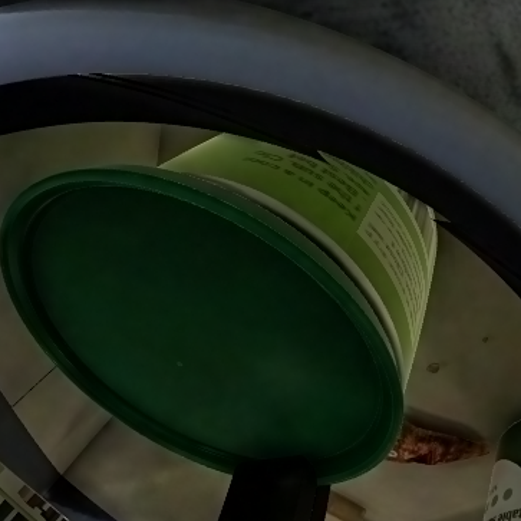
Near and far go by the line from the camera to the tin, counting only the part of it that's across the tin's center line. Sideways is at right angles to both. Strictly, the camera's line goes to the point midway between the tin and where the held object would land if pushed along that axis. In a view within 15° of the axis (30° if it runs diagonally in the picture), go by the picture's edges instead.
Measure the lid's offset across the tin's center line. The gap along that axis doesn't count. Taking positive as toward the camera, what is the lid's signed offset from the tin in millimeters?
+7.5 mm

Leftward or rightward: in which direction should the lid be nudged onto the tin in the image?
Rightward

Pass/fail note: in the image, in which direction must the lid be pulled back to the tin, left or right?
Right

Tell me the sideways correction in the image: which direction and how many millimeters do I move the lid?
Right, 4.7 mm

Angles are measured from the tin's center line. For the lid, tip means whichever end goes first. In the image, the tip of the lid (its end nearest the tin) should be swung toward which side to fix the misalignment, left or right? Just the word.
right

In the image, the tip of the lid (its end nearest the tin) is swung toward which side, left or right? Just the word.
left

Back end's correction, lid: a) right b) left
b
